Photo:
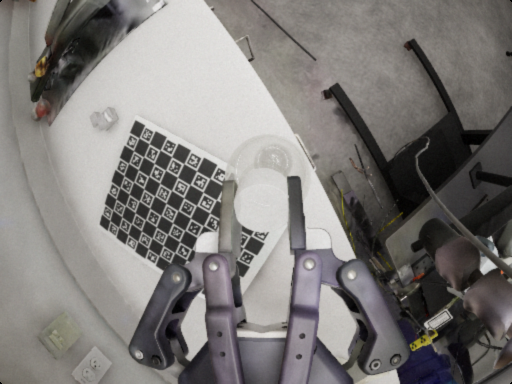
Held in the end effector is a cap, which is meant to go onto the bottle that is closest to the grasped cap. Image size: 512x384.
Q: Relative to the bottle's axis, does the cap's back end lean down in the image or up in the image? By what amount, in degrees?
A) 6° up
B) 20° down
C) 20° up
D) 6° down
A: B

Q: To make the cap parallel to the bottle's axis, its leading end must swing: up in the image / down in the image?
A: down
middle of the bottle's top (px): (264, 187)
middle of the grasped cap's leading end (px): (263, 192)
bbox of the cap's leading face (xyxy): [237, 167, 290, 213]
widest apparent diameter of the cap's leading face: 53 px
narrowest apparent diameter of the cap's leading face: 45 px
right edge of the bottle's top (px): (292, 188)
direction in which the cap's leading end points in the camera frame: [0.07, -0.51, 0.86]
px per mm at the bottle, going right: 1.6
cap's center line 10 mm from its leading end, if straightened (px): (262, 195)
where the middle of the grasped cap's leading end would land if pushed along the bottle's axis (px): (264, 188)
